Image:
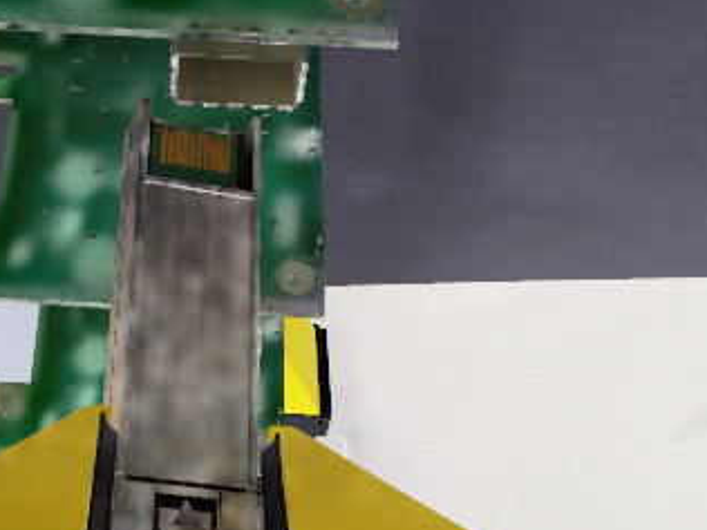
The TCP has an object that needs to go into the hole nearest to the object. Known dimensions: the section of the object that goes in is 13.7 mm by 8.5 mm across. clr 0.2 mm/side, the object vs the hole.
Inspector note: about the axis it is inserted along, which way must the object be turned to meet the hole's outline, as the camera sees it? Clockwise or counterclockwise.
counterclockwise
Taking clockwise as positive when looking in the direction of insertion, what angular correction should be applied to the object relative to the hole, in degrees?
-14.8°
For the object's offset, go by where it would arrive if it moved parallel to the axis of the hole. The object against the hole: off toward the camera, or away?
toward the camera
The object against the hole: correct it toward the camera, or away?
away
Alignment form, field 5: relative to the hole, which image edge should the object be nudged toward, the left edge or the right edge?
Right edge
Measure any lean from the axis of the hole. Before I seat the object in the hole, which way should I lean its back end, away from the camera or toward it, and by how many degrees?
Toward the camera, by 3.4 degrees.
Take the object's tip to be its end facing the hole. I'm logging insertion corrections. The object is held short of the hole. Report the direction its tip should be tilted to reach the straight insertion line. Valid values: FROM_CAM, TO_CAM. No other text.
FROM_CAM
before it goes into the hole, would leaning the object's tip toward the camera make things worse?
yes
